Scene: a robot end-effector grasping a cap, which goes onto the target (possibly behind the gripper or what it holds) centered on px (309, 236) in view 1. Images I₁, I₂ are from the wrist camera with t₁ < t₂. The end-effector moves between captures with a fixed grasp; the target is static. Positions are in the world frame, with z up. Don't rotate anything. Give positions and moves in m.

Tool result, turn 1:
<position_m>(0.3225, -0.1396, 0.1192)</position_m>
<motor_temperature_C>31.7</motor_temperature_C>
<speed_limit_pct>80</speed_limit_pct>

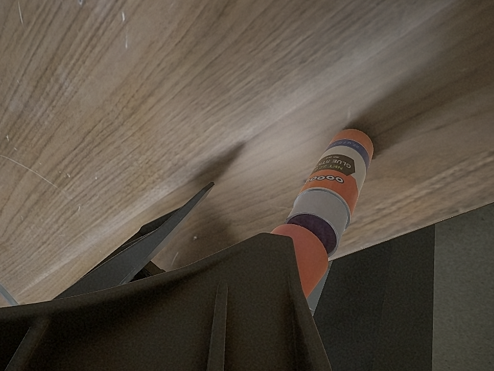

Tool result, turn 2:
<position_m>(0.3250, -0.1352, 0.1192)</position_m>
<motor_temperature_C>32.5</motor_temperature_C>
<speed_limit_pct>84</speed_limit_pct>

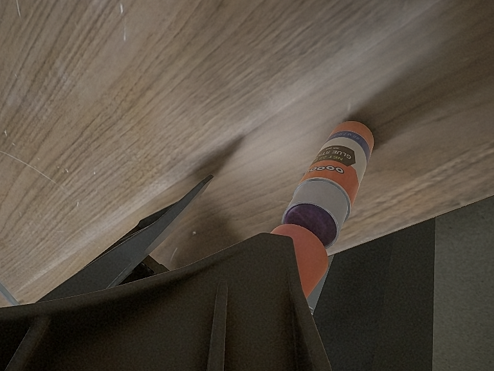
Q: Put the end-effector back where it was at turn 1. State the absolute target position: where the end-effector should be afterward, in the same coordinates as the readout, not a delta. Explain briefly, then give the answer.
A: Now at (0.3250, -0.1352, 0.1192)
Move by (-0.0025, -0.0044, 0.0000)
x: 0.3250 - 0.0025 = 0.3225
y: -0.1352 - 0.0044 = -0.1396
z: 0.1192 + 0.0000 = 0.1192
Final answer: (0.3225, -0.1396, 0.1192)
